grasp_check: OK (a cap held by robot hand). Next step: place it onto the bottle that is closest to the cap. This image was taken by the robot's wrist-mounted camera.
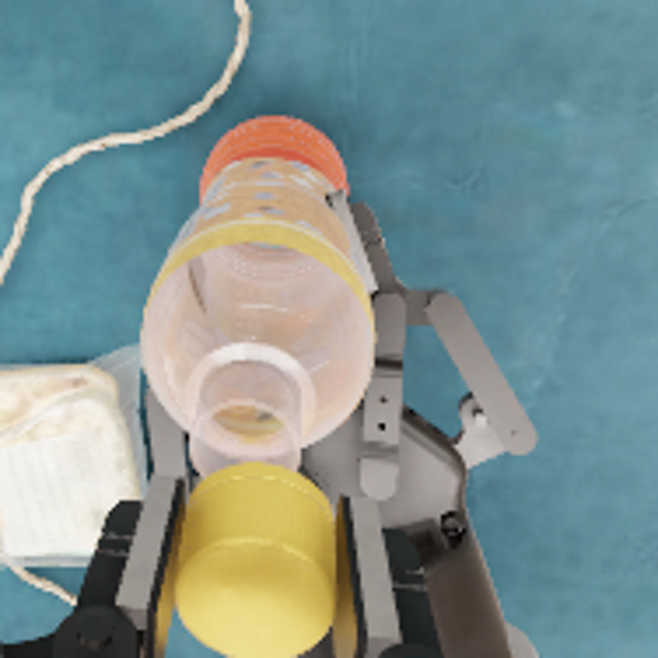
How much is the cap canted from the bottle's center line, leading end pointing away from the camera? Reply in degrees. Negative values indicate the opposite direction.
-5

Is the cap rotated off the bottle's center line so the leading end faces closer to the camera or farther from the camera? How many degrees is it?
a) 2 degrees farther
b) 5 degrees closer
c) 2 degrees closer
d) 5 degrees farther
b

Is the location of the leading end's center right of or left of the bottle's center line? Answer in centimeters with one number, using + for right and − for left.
0.42

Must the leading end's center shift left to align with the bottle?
Yes

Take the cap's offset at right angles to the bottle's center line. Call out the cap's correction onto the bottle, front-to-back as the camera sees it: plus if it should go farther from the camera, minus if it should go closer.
-4.0 mm

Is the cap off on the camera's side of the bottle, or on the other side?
the other side
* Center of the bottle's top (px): (244, 449)
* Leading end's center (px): (259, 523)
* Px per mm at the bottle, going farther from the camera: 3.9
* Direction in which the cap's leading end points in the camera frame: [0.10, -0.36, 0.93]
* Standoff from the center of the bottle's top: 1.94 cm
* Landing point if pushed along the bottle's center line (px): (262, 466)
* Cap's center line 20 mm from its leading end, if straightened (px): (254, 597)
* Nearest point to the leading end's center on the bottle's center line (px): (239, 505)
